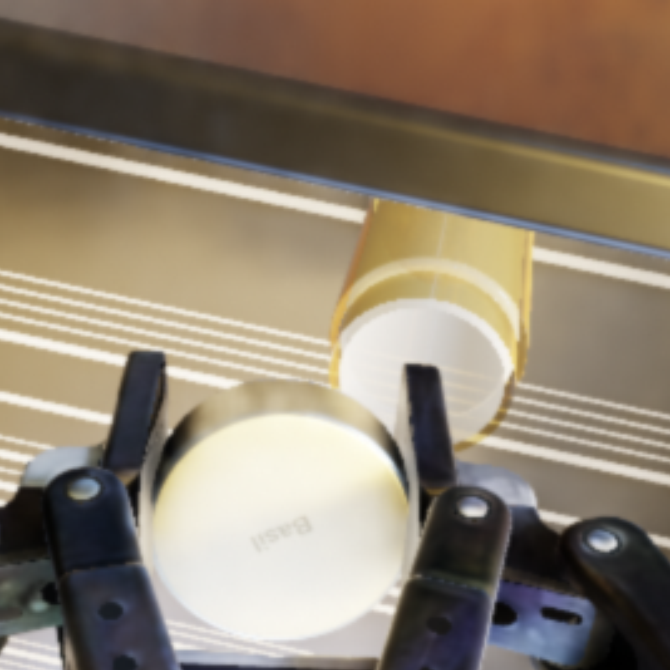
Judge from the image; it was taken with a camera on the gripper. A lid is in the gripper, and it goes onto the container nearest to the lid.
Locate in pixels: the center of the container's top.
(426,352)

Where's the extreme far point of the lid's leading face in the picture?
(262,600)

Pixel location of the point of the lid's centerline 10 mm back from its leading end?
(281,523)

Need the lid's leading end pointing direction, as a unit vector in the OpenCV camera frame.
[-0.05, -0.46, 0.89]

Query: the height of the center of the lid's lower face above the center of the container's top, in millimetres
60.7 mm

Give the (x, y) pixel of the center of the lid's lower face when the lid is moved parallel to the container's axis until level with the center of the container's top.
(335,320)

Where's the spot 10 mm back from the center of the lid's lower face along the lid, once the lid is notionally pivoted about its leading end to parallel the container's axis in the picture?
(269,531)

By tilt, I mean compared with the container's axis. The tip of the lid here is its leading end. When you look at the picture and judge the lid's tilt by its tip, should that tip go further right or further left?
The tip should go further right.

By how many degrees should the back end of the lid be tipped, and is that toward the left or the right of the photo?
10°, toward the left.

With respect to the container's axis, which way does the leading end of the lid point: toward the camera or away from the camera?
Away

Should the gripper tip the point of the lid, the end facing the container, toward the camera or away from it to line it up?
Toward the camera

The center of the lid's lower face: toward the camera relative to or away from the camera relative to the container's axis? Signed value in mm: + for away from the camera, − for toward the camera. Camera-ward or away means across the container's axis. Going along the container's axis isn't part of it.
-2.4
